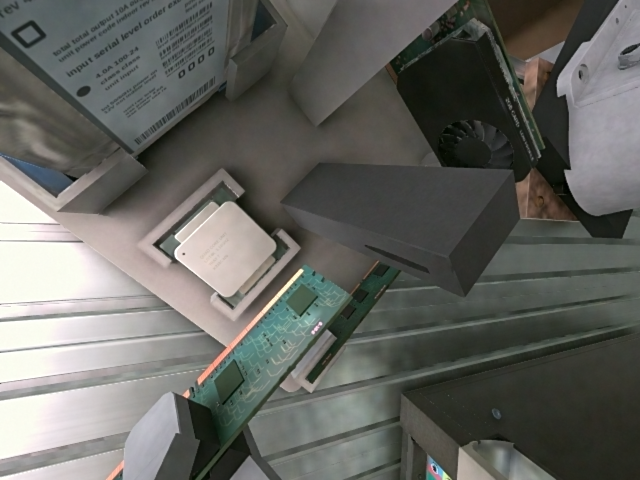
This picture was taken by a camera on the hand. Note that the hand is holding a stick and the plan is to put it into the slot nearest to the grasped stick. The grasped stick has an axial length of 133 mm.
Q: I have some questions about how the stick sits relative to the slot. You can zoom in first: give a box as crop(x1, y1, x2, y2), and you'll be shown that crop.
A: crop(110, 90, 500, 480)
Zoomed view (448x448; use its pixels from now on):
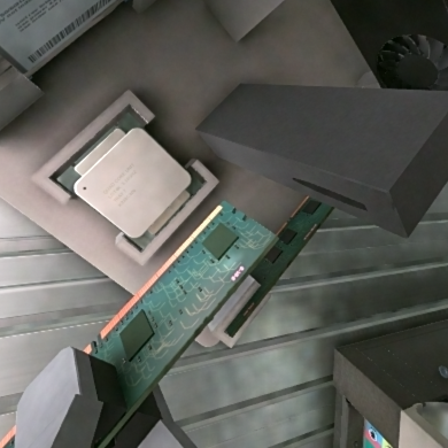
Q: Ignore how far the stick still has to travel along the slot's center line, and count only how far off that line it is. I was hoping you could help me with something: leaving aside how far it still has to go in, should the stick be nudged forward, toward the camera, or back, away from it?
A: back
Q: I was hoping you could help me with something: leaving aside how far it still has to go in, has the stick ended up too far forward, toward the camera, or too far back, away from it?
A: forward
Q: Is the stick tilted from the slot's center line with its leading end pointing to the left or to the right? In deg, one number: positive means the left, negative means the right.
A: -1
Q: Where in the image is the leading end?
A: (248, 216)
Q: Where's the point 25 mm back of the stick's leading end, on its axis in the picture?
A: (194, 277)
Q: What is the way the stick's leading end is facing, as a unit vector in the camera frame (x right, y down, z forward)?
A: [0.67, -0.71, 0.22]
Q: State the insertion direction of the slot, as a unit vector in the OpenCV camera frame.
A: [0.66, -0.72, 0.22]
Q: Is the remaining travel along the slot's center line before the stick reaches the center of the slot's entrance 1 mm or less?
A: no
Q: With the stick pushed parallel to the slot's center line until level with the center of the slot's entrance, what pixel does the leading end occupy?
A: (294, 163)
